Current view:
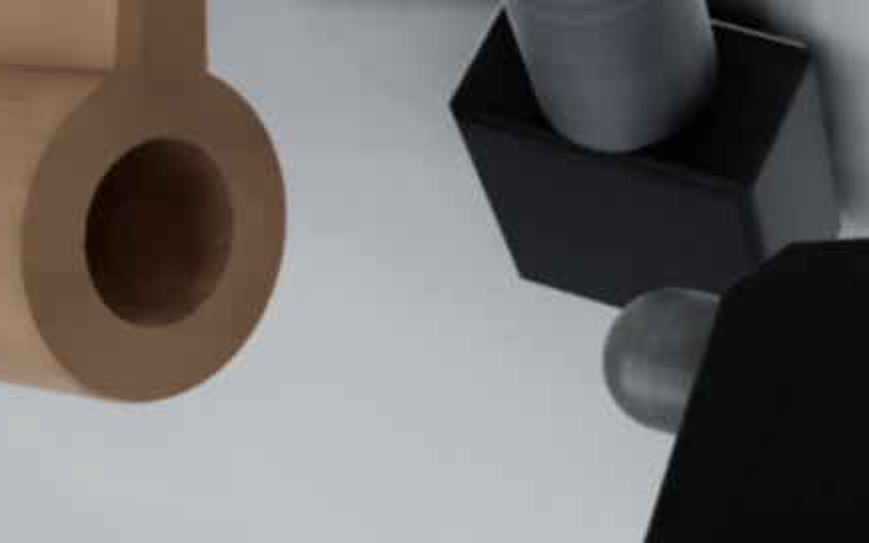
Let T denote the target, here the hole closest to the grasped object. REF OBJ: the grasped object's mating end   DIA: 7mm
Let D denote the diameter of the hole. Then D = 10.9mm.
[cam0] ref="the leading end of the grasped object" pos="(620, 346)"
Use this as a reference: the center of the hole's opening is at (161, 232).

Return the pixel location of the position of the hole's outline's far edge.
(232, 242)

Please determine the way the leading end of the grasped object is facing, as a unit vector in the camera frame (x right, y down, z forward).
[-0.82, -0.12, 0.57]

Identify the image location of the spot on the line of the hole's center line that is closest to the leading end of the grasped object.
(631, 286)

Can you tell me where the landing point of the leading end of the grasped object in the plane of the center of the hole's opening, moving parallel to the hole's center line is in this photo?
(149, 284)

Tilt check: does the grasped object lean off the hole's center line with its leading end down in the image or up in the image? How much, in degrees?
Up, 5°

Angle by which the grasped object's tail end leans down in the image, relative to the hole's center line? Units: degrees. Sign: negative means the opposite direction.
5

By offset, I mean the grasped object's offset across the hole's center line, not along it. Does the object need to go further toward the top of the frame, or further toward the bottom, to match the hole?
Further toward the top

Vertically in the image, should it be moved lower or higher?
Higher
